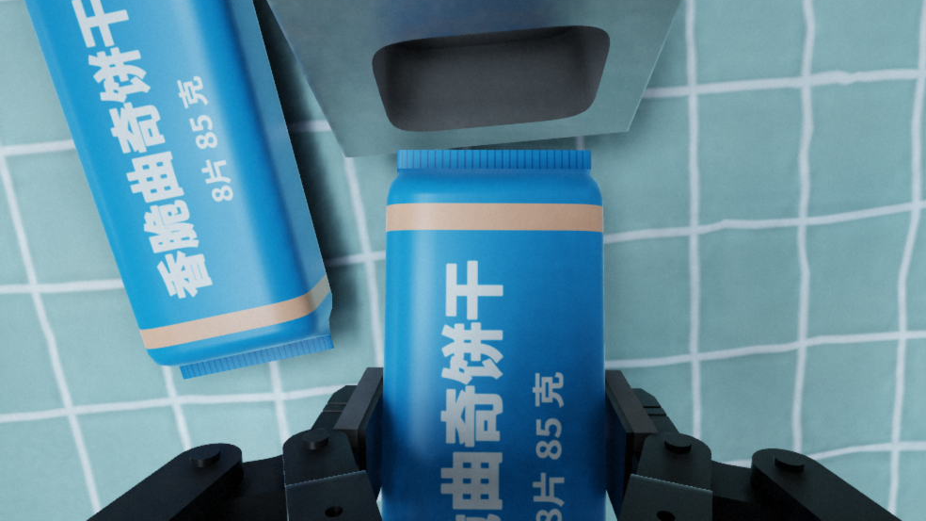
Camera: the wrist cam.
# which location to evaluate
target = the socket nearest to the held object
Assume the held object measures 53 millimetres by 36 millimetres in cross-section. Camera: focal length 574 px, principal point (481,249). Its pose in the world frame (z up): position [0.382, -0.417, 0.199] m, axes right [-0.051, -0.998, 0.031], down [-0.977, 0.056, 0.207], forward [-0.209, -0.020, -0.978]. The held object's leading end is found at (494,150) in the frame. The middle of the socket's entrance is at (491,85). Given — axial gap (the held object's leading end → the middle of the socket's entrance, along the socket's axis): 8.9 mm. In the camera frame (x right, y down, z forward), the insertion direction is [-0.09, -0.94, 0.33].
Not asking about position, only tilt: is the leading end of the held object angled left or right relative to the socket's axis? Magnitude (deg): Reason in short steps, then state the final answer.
Leading end at (494,150)
50 mm back along its center line: (493,342)
If it were straight, that would be at (515,338)
The difference has a component of 23.9 px left
At about 4.08 px/mm, that's 23.9 / 4.08 = 5.9 mm
Its tail end leans asin(5.9 / 50) = 7° that way, so its leading end points right
Answer: 7° right
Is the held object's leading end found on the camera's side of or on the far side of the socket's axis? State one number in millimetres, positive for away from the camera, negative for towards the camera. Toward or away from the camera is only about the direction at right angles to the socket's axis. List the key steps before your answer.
Leading end at (494,150), socket at (491,85)
Gap along the axis ≈ 8.9 mm
Pushed straight in, it lands at (490,120)
Its miss has a component of 35.4 px away from the camera
Scale that way ≈ 2.24 px/mm
Offset = 35.4 / 2.24 = 15.8 mm
Answer: 15.8
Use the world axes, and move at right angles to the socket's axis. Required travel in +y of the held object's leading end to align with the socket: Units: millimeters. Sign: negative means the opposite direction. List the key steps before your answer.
Move right ≈ 1.2 mm, along [0.07, -1.00, 0.05]
Move away from the camera ≈ -15.9 mm, along [-0.52, -0.08, -0.85]
y: 1.2 × -1.0 + -15.9 × -0.08 = 0.1 mm
Answer: 0.1
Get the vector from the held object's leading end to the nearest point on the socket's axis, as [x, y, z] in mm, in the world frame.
[8.3, 0.1, 13.5]
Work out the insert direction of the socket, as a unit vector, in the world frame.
[0.85, 0.04, -0.52]
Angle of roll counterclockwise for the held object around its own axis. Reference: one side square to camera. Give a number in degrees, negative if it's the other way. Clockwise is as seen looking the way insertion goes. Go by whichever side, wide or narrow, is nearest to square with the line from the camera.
-1
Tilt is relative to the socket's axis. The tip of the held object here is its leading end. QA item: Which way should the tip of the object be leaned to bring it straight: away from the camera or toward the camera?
The tip should be leaned 15° away from the camera.
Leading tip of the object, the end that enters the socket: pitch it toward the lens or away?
Away
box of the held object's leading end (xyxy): [403, 149, 584, 150]
